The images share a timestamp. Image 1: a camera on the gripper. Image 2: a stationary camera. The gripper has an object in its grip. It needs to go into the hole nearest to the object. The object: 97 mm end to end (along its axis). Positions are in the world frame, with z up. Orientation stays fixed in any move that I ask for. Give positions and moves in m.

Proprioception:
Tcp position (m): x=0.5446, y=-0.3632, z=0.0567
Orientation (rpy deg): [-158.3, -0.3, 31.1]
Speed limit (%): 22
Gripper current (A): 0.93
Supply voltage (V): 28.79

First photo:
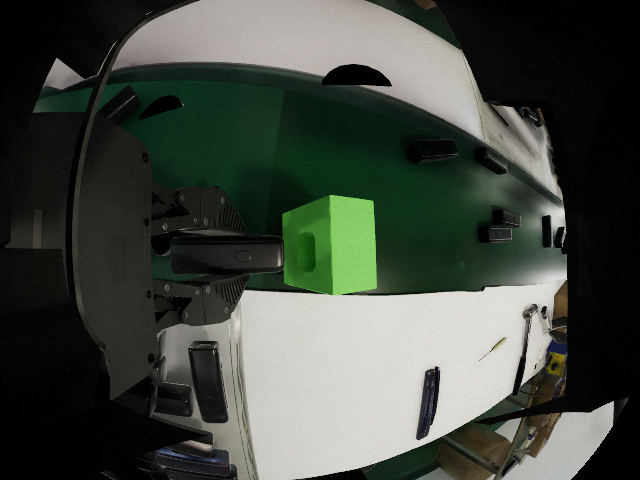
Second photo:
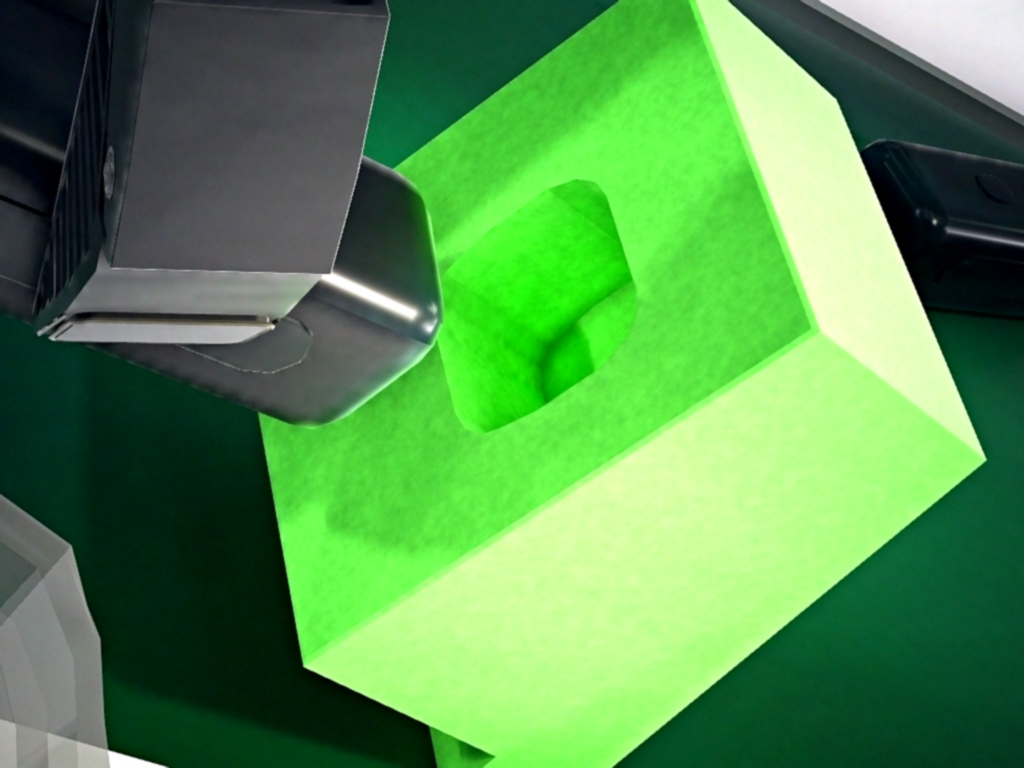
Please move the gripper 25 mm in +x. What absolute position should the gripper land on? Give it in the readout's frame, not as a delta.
x=0.5696, y=-0.3632, z=0.0567
